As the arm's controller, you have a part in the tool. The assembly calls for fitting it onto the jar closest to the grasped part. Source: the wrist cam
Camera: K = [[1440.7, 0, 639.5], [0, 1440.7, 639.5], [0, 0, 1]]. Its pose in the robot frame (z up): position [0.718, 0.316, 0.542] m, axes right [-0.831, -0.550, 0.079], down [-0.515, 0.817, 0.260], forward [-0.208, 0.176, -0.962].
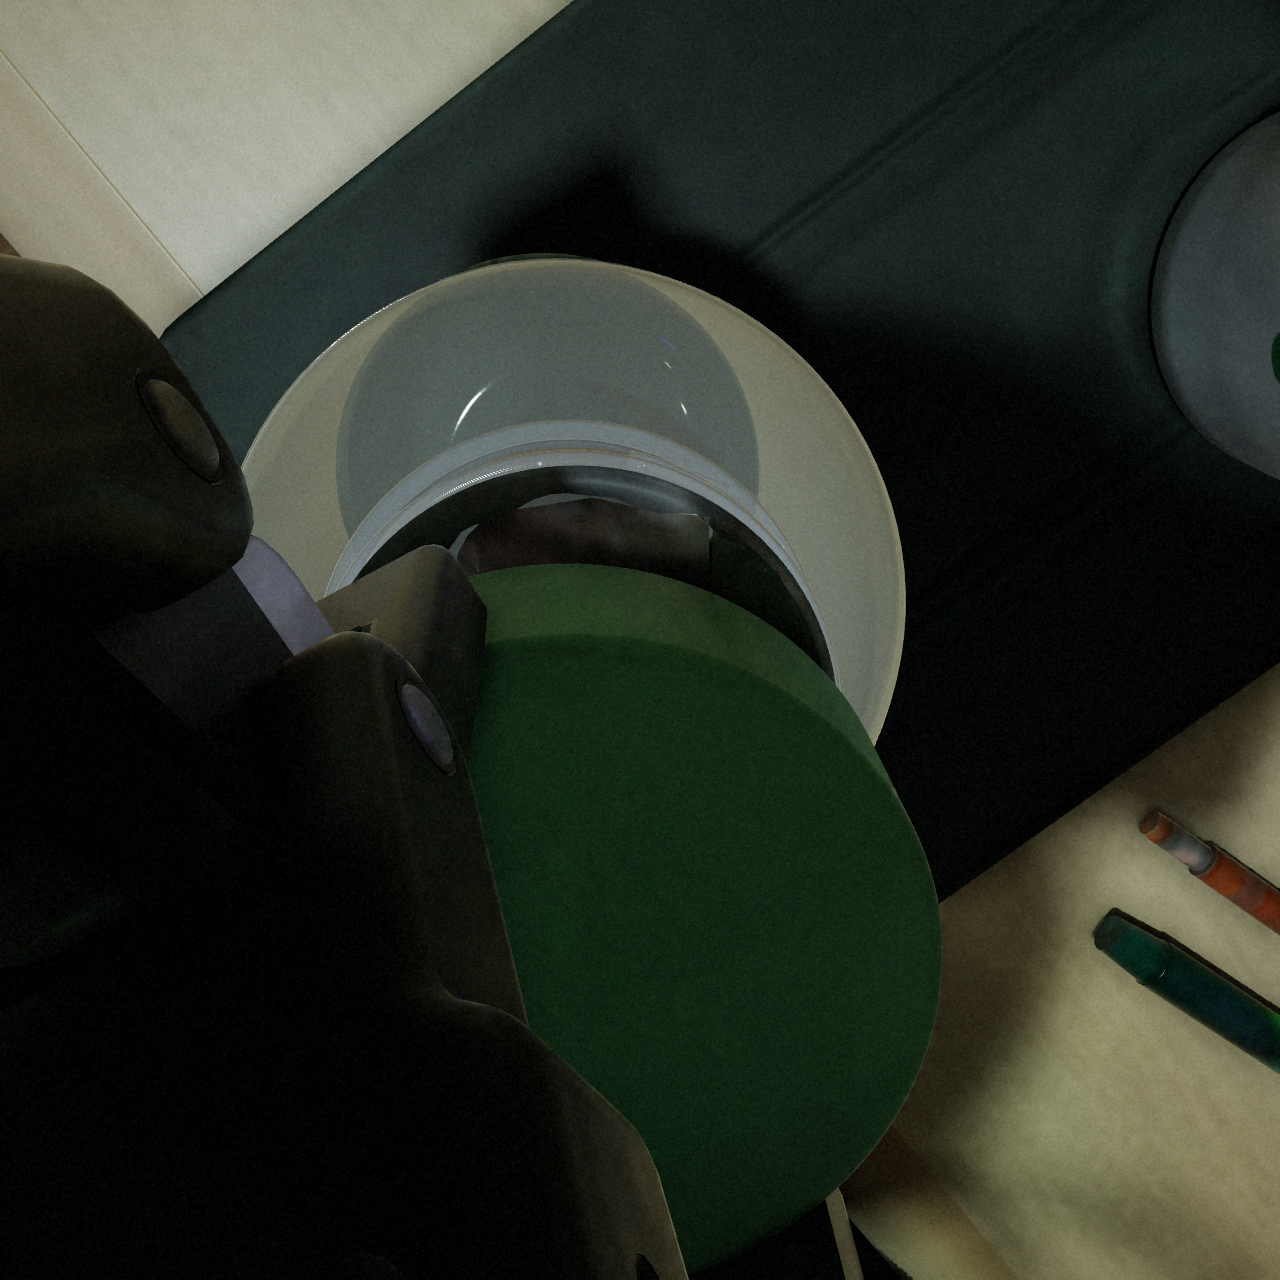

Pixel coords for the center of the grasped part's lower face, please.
[565, 885]
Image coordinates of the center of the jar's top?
[580, 734]
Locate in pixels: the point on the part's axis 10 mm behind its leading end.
[568, 943]
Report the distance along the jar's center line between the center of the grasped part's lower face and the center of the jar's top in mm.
4.2 mm
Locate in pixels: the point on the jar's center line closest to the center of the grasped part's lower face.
[582, 749]
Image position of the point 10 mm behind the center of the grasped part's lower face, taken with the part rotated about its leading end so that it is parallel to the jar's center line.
[569, 936]
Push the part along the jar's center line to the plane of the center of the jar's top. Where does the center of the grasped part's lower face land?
[564, 866]
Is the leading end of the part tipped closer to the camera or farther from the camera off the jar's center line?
Closer
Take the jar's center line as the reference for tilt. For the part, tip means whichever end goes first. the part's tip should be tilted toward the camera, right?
no
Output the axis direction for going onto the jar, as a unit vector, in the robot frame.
[0.00, 0.00, -1.00]
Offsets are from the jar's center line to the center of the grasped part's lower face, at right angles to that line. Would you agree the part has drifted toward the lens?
No
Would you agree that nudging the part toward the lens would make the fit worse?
No
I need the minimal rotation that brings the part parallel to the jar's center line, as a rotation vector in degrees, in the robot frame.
[3, 2, 0]
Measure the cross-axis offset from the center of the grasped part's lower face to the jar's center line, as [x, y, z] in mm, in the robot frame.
[5.7, -11.7, 0.0]
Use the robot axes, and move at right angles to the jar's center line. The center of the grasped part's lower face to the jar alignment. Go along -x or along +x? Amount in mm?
5.7 mm +x
